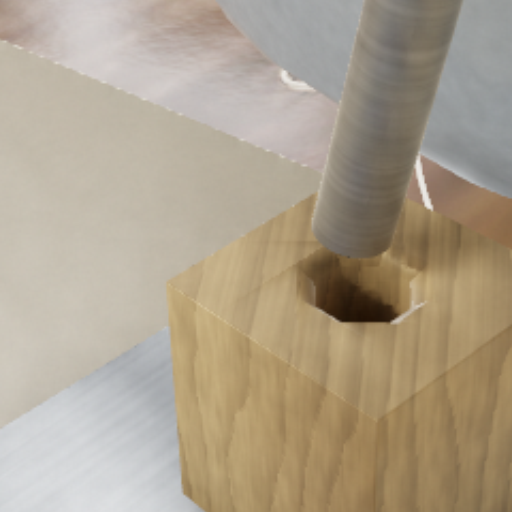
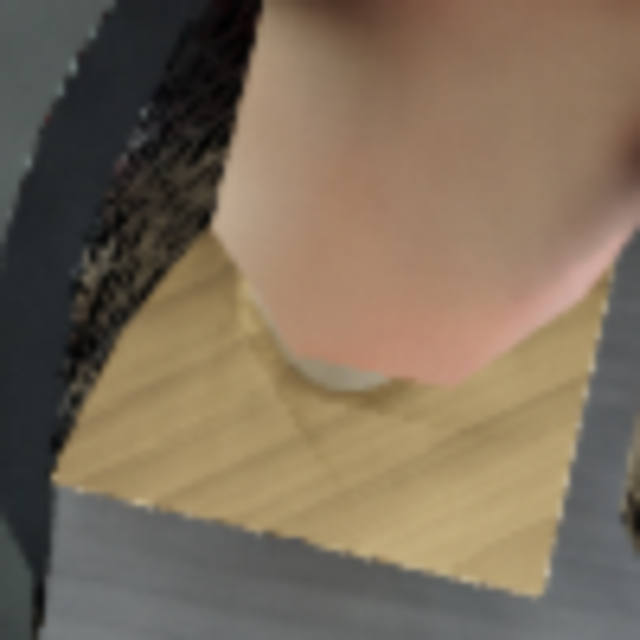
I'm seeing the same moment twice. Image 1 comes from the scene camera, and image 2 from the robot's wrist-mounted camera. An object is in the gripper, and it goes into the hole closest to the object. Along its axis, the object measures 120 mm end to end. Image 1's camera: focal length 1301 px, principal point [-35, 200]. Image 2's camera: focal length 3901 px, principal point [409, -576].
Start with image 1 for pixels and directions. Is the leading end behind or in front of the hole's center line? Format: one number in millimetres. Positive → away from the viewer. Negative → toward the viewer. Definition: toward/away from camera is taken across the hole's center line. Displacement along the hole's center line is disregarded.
1
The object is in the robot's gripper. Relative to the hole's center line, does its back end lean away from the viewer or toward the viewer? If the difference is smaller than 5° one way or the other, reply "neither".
neither
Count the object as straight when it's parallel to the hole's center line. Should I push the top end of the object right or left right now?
Left
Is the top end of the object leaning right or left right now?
Right
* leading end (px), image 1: [351, 234]
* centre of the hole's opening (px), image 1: [363, 280]
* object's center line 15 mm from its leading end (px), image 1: [380, 122]
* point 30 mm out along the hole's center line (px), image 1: [370, 31]
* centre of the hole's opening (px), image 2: [351, 280]
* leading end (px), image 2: [349, 316]
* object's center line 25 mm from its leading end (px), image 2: [383, 240]
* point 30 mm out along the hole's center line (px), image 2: [407, 294]
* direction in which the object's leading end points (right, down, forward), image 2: [-0.08, 0.37, 0.93]
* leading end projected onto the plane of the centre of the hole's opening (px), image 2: [341, 313]
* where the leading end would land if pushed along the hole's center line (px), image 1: [350, 271]
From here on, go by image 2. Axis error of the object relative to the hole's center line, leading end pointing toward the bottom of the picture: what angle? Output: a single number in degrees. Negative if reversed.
10.5
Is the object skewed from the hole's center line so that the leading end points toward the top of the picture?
no
